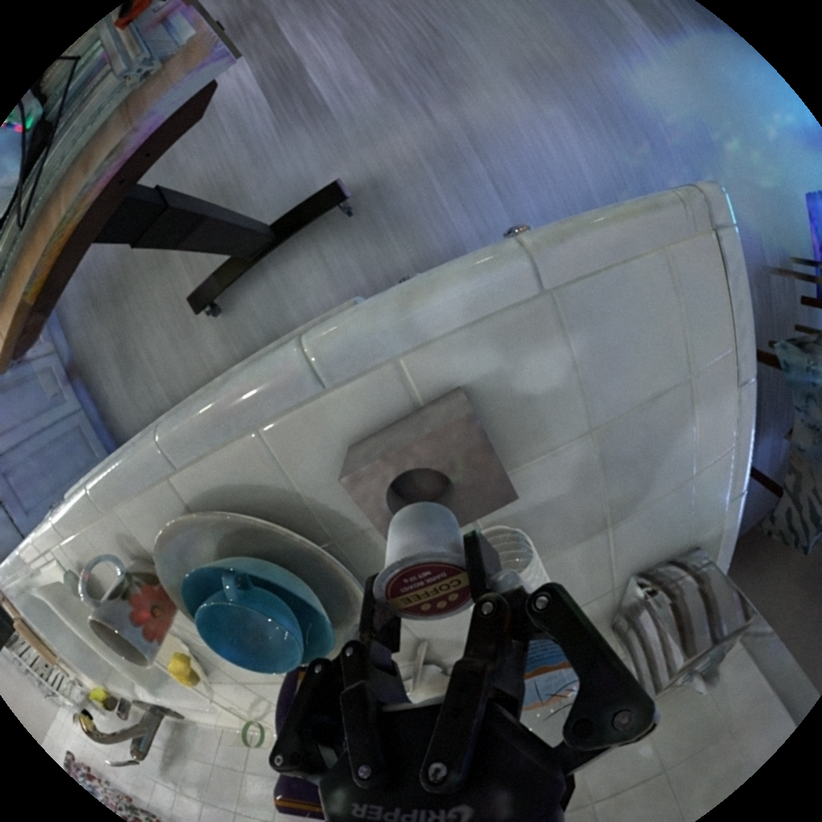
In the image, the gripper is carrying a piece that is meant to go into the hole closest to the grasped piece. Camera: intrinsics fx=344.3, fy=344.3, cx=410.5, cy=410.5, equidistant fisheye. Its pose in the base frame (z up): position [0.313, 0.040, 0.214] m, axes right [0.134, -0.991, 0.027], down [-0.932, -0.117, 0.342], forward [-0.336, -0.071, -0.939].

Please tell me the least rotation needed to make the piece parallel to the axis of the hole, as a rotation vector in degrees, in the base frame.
[-1, 2, 0]
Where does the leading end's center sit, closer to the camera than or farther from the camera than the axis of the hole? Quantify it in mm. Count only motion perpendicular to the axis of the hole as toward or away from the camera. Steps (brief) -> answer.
Leading end at (423,527), hole at (421,498)
Gap along the axis ≈ 20.1 mm
Pushed straight in, it lands at (421,506)
Its miss has a component of 8.0 px farther from the camera
Scale that way ≈ 1.36 px/mm
Offset = 8.0 / 1.36 = 5.9 mm
=> farther, 5.9 mm
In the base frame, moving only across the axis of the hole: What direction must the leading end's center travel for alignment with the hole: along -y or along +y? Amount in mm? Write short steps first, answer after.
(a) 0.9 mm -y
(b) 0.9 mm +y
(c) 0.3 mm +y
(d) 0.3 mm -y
Move right ≈ 0.4 mm, along [0.22, -0.97, 0.00]
Move farther from the camera ≈ -5.9 mm, along [-0.97, -0.22, 0.00]
y: 0.4 × -0.97 + -5.9 × -0.22 = 0.9 mm
=> b
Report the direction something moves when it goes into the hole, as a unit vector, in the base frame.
[0.00, 0.00, -1.00]
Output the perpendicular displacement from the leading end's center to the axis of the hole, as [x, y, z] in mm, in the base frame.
[5.8, 1.0, 0.0]
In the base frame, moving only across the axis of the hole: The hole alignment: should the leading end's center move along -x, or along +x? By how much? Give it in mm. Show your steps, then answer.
Move right ≈ 0.4 mm, along [0.22, -0.97, 0.00]
Move farther from the camera ≈ -5.9 mm, along [-0.97, -0.22, 0.00]
x: 0.4 × 0.22 + -5.9 × -0.97 = 5.8 mm
=> +x, 5.8 mm
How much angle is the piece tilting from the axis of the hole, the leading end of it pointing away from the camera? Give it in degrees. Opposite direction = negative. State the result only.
-2
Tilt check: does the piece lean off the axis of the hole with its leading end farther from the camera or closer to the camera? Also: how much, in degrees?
closer, 2 deg
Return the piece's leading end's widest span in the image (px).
68 px
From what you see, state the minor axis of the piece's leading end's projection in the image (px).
50 px
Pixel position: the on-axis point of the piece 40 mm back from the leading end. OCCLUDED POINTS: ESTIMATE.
(429,582)
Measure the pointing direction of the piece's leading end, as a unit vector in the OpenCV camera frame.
[-0.04, -0.37, 0.93]
